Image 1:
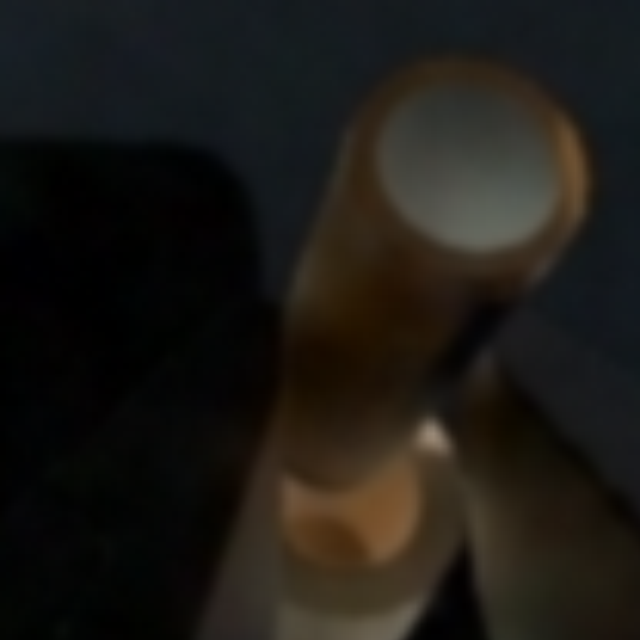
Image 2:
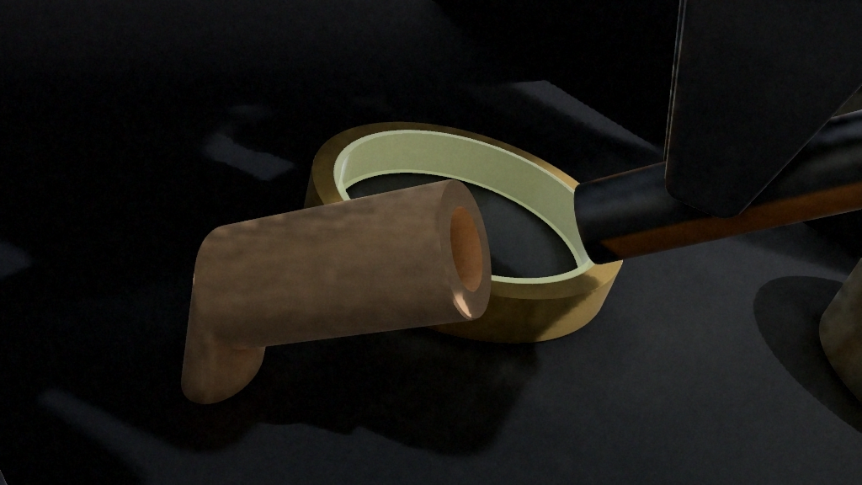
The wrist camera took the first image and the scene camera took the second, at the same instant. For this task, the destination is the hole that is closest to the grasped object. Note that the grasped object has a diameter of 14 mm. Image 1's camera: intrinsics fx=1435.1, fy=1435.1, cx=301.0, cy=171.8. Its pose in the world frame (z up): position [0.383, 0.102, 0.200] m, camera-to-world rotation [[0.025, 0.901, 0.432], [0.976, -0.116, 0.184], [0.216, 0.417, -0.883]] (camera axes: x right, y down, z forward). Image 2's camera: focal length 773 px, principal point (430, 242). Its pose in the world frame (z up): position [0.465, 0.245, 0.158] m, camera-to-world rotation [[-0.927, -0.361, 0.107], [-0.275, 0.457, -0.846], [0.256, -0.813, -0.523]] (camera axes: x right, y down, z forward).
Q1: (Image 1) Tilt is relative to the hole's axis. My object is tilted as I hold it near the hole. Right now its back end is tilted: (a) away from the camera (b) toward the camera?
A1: b

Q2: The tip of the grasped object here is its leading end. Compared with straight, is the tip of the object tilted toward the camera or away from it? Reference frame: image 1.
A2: The tip is tilted 3° away from the camera.

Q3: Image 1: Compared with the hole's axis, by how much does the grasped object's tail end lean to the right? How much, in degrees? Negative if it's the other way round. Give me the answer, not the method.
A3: 4

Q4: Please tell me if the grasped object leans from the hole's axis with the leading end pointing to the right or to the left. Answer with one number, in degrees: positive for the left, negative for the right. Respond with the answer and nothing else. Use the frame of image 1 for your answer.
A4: 4

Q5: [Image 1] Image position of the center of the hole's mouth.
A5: (345, 493)

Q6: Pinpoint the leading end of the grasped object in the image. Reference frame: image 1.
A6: (329, 418)

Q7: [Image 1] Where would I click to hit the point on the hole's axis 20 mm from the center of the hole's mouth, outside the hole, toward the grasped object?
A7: (373, 420)

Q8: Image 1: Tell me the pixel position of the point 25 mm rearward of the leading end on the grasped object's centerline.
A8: (384, 318)

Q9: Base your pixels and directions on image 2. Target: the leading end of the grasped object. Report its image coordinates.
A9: (580, 226)

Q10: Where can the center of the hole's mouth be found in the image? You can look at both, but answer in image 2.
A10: (467, 248)

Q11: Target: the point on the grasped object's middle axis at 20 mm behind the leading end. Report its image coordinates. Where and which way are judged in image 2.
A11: (701, 197)

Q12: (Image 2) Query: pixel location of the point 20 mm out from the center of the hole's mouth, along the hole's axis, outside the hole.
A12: (579, 230)

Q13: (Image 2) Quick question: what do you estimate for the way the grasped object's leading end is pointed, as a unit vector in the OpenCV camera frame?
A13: [-0.87, 0.22, 0.43]

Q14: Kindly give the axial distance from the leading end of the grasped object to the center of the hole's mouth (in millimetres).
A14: 19

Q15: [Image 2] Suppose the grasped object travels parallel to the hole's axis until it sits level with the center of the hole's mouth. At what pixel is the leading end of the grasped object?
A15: (473, 244)

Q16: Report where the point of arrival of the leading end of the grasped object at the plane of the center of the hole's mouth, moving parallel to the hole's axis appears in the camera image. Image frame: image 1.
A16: (306, 489)
